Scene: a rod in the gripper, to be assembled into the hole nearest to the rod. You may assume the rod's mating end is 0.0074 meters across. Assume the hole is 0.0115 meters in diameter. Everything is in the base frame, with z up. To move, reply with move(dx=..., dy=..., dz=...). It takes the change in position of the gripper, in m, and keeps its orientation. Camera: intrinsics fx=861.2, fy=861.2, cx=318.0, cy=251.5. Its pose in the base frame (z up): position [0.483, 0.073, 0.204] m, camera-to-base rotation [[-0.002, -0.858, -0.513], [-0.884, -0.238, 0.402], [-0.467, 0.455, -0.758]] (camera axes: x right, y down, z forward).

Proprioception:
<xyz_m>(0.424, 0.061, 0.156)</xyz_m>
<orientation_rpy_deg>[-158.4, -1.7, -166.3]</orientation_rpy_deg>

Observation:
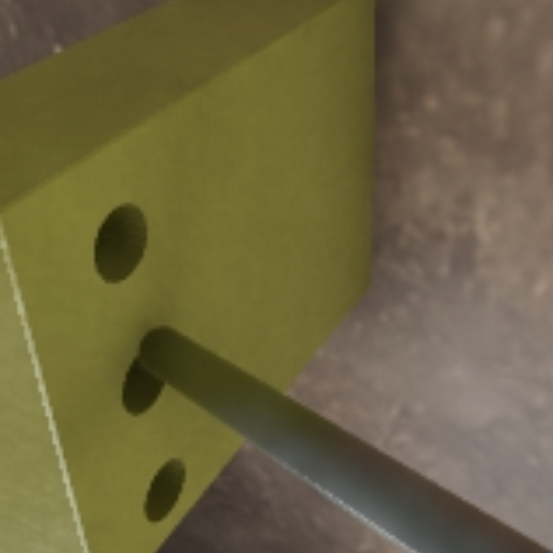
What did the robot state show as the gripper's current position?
(0.424, 0.061, 0.156)
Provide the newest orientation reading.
[-158.4, -1.7, -166.3]
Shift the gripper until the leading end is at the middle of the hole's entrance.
move(dx=-0.006, dy=0.001, dz=0.002)
